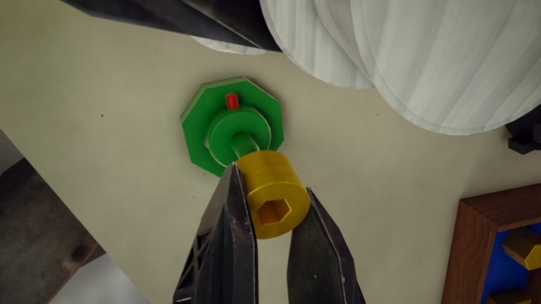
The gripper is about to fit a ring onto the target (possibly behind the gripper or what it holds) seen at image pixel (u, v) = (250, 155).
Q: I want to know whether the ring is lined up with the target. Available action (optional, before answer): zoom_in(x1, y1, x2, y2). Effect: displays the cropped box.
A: zoom_in(190, 110, 300, 220)
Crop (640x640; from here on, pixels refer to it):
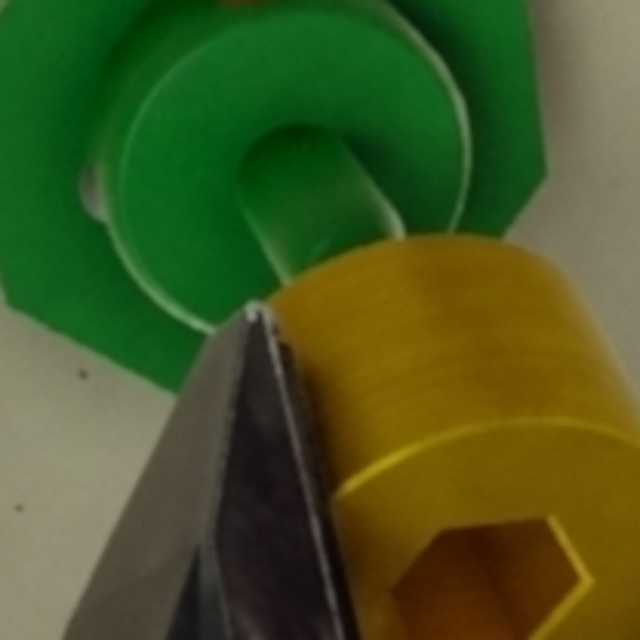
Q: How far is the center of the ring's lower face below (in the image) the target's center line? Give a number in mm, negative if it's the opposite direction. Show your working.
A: Leading end at (402, 401), target at (351, 266)
Gap along the axis ≈ 16.5 mm
Pushed straight on, it lands at (338, 298)
Its miss has a component of 29.6 px toward the bottom of the picture
Scale that way ≈ 13.54 px/mm
Offset = 29.6 / 13.54 = 2.2 mm
Answer: 2.2
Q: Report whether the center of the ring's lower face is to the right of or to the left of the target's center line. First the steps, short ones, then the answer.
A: Leading end at (402, 401), target at (351, 266)
Gap along the axis ≈ 16.5 mm
Pushed straight on, it lands at (338, 298)
Its miss has a component of 13.9 px left
Scale that way ≈ 14.5 px/mm
Offset = 13.9 / 14.5 = 1.0 mm
Answer: left
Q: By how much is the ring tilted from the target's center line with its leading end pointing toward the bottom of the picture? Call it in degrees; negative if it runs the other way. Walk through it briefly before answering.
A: Leading end at (402, 401)
10 mm back along its center line: (448, 512)
If it were straight, that would be at (447, 475)
The difference has a component of 39.8 px toward the bottom of the picture
At about 15.21 px/mm, that's 39.8 / 15.21 = 2.6 mm
Its back end leans asin(2.6 / 10) = 15° that way, so its leading end points toward the top of the picture
Answer: -15
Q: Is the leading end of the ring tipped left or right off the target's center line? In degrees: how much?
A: left, 1°
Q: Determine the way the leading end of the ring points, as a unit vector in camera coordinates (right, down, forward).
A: [-0.29, -0.59, 0.75]
